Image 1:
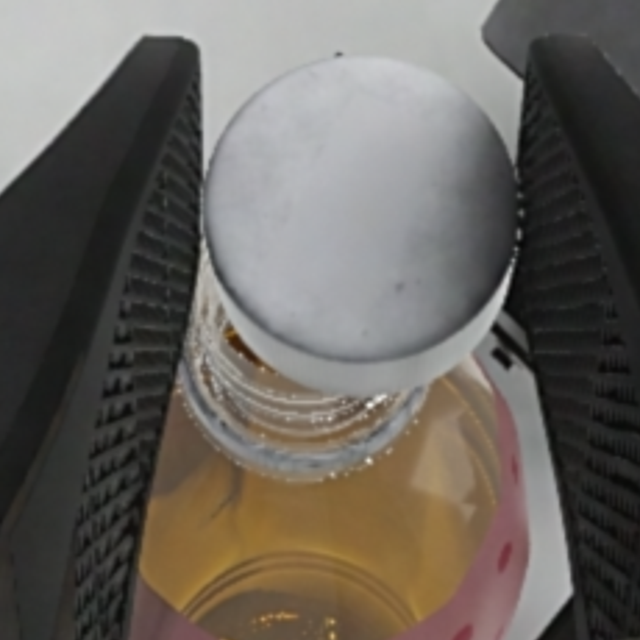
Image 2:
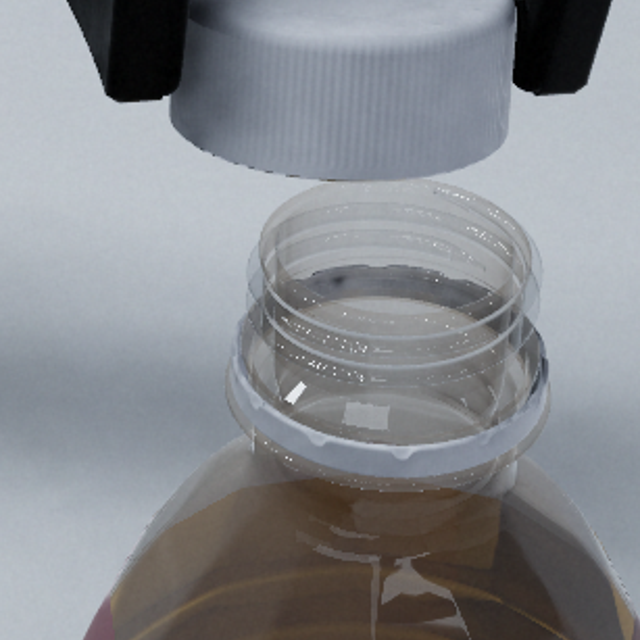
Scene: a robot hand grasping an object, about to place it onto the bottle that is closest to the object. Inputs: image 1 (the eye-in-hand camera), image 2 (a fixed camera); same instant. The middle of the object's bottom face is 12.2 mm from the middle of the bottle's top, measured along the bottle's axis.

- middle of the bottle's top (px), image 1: (305, 280)
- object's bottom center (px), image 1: (361, 241)
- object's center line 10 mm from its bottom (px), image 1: (360, 203)
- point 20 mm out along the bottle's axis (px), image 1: (307, 180)
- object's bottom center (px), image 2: (337, 121)
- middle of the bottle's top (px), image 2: (397, 242)
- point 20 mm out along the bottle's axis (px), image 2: (408, 48)
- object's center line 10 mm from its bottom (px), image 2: (343, 14)
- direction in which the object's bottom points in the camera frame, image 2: [-0.04, 0.96, 0.29]
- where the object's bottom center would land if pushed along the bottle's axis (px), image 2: (332, 236)
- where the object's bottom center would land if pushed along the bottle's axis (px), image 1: (356, 299)
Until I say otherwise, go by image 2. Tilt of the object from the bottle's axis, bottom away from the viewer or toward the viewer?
toward
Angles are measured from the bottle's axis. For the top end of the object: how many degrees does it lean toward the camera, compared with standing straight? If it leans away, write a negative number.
-10°
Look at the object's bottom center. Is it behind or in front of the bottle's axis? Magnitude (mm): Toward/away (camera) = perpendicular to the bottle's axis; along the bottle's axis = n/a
0.4 mm behind
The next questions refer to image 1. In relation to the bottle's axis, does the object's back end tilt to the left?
yes
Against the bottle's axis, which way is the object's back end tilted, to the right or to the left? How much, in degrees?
3° left
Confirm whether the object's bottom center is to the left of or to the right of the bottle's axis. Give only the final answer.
right
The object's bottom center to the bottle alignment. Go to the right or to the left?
left
